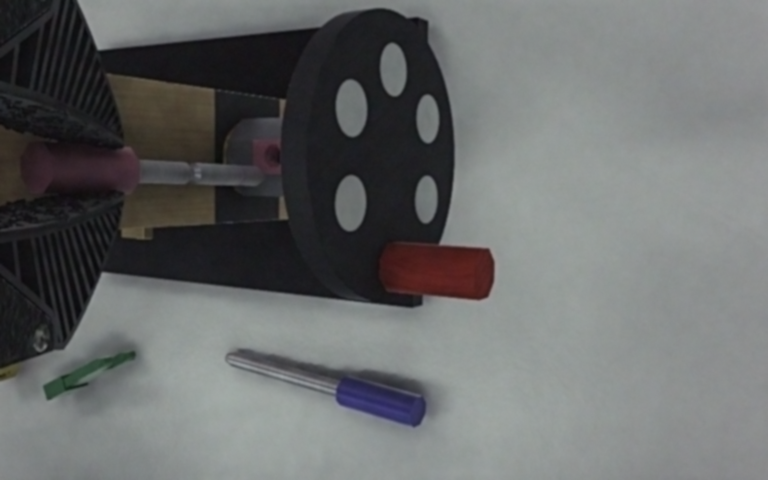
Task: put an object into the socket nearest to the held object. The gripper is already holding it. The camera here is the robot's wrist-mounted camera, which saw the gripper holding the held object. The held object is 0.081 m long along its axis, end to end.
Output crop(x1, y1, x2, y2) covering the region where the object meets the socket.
crop(190, 140, 300, 250)
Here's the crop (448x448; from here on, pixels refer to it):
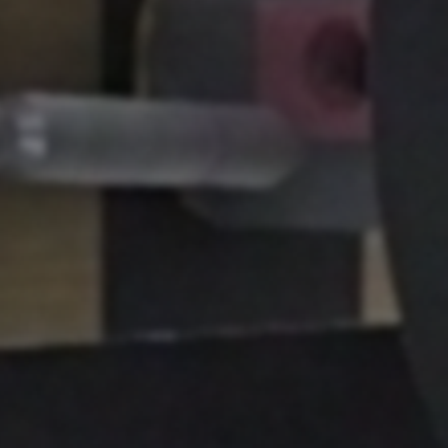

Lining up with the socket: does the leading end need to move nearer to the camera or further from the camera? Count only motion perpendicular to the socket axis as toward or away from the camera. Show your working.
Leading end at (293, 148), socket at (337, 68)
Gap along the axis ≈ 3.0 mm
Pushed straight in, it lands at (317, 148)
Its miss has a component of 18.3 px further from the camera
Scale that way ≈ 9.86 px/mm
Offset = 18.3 / 9.86 = 1.9 mm
=> nearer

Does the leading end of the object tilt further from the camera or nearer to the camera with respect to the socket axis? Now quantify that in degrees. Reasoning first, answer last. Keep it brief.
If it were straight, the object would be seen about 40° from end-on
It's seen about 40° from end-on
Its back end leans 40 - 40 = 0°
=> 0°

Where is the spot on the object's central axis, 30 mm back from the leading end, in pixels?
(18, 137)

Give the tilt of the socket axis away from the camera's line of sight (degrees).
39°

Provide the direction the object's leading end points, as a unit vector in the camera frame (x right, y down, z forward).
[0.51, -0.04, 0.86]

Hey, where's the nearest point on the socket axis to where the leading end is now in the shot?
(313, 67)
